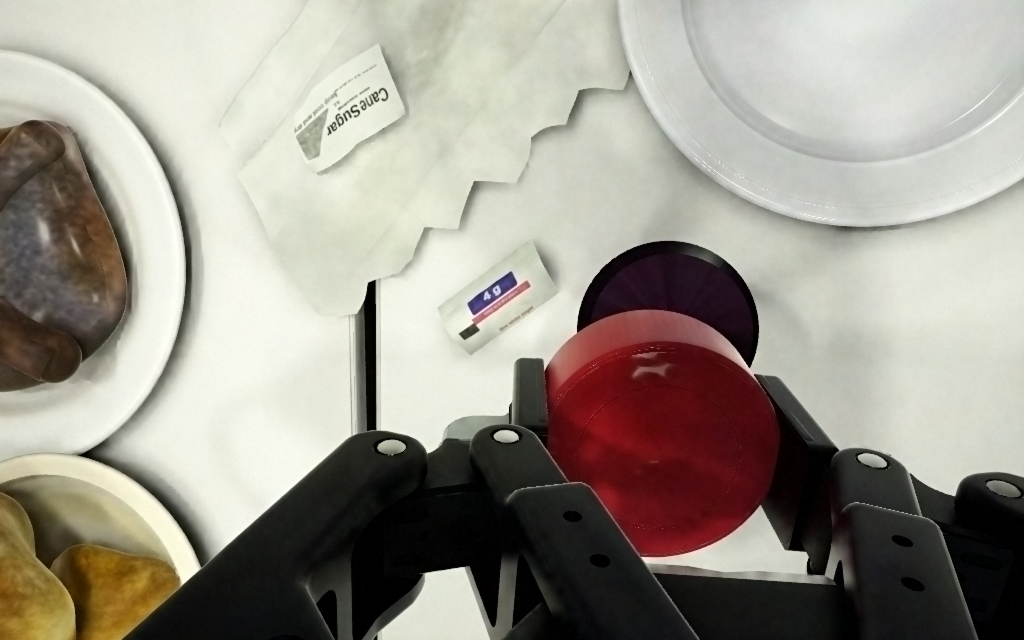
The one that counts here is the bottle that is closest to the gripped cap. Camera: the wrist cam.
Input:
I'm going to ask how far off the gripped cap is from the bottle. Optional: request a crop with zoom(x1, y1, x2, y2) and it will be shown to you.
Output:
zoom(310, 80, 820, 590)
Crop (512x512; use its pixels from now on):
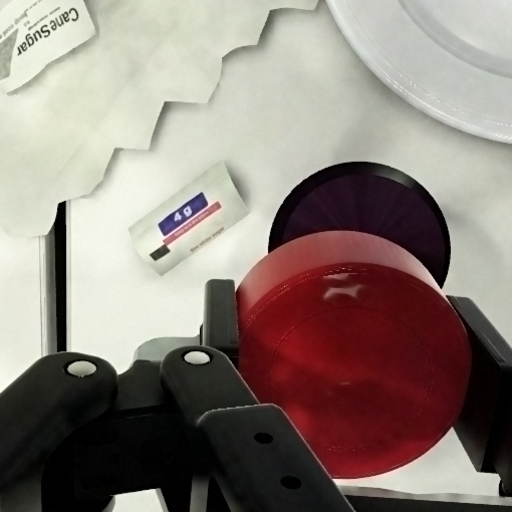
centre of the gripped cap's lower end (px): [334, 333]
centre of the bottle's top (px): [361, 254]
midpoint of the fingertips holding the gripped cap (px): [330, 321]
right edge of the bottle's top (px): [445, 255]
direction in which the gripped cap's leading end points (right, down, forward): [0.04, -0.33, 0.94]

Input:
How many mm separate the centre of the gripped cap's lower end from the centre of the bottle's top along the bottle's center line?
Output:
Unclear from nearly end-on: roughly 21 to 41 mm. A look from the side would settle it.
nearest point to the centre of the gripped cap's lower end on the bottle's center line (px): [372, 265]
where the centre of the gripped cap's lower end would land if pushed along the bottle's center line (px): [329, 313]

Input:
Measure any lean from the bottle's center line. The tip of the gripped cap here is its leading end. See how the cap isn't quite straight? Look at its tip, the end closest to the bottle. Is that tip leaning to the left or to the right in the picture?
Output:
Left

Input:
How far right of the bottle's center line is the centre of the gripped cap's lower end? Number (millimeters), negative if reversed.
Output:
-8.1

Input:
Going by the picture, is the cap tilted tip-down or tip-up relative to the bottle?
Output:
tip-up

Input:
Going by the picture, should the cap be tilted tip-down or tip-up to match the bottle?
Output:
tip-down

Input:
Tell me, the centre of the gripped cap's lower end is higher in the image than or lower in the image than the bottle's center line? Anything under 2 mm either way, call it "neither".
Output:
lower

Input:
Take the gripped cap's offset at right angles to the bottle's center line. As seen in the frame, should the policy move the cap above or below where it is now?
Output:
Above
